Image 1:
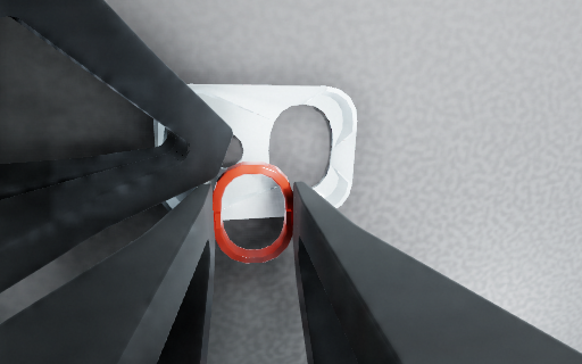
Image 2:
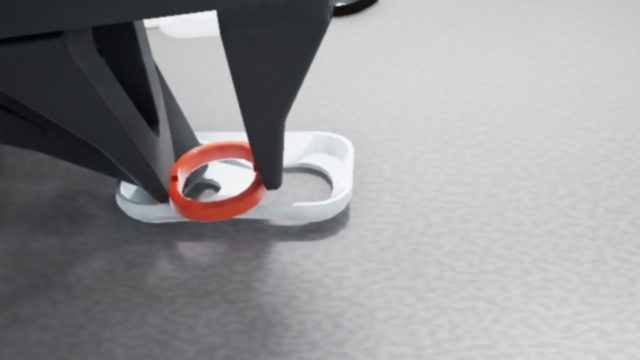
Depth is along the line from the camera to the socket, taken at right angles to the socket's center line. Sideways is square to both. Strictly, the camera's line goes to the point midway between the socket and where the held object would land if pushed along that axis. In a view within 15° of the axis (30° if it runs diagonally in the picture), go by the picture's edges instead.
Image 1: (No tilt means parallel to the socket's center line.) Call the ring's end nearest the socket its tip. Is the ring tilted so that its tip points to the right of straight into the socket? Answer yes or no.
yes
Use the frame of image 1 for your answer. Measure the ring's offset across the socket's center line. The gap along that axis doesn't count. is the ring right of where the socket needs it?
no
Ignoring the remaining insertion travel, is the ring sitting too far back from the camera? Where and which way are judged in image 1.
Yes.
